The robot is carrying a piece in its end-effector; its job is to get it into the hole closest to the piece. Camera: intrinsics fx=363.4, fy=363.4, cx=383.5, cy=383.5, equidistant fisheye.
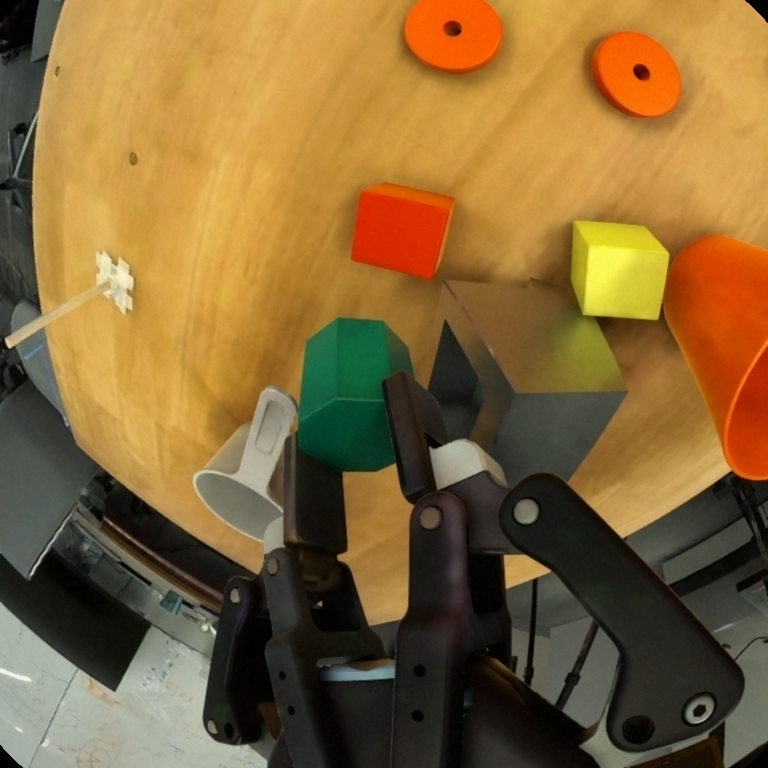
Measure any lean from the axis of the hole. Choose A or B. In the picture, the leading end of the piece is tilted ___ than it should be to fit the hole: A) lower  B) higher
A
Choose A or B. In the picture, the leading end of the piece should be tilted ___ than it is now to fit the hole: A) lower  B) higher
B
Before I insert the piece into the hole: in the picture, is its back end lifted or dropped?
Lifted
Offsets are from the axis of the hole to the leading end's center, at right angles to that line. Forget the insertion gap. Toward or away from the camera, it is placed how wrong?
Too far away from the camera
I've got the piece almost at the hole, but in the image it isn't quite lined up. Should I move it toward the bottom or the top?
bottom
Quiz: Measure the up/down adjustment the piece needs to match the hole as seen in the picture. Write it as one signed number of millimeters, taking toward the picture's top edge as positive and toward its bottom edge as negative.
-0.7 mm
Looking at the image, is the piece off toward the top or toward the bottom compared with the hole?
It's off toward the top of the image.
